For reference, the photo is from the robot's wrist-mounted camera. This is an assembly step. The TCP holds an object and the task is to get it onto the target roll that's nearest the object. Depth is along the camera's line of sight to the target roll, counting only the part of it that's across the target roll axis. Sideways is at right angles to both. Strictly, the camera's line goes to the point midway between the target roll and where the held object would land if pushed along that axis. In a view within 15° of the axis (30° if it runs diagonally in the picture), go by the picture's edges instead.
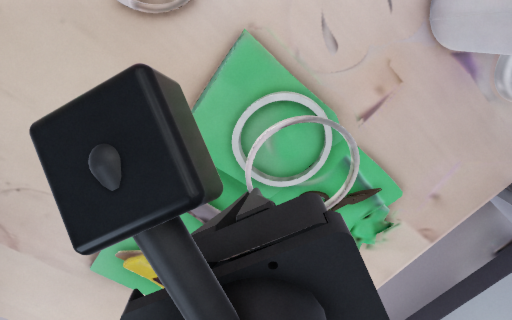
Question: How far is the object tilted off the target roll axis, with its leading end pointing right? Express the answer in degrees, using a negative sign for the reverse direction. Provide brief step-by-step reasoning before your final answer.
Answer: Leading end at (300, 170)
10 mm back along its center line: (303, 177)
If it were straight, that would be at (303, 176)
The difference has a component of 0.2 px left
At about 1.41 px/mm, that's 0.2 / 1.41 = 0.1 mm
Its rear end leans asin(0.1 / 10) = 1° that way, so its leading end points right
Answer: 1
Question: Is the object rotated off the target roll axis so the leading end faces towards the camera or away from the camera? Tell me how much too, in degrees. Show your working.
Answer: If it were straight, the object would be seen about 29° from end-on
It's seen about 30° from end-on
Its rear end leans 30 - 29 = 1° away from the camera, so its leading end points towards the camera
Answer: 1° towards
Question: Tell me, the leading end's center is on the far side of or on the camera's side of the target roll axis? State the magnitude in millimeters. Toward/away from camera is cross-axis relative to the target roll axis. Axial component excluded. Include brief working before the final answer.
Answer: Leading end at (300, 170), target roll at (282, 143)
Gap along the axis ≈ 39.0 mm
Pushed straight on, it lands at (291, 150)
Its miss has a component of 10.1 px away from the camera
Scale that way ≈ 1.05 px/mm
Offset = 10.1 / 1.05 = 9.6 mm
Answer: 9.6 mm to the far side
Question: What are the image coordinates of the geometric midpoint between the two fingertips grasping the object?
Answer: (255, 196)
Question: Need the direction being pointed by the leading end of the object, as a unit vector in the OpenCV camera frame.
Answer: [-0.05, -0.42, 0.90]
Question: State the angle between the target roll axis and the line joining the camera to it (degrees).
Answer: 23
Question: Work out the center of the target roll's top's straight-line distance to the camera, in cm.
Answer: 23.9 cm
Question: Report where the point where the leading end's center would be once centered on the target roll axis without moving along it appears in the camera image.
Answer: (290, 162)
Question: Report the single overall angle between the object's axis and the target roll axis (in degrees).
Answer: 1
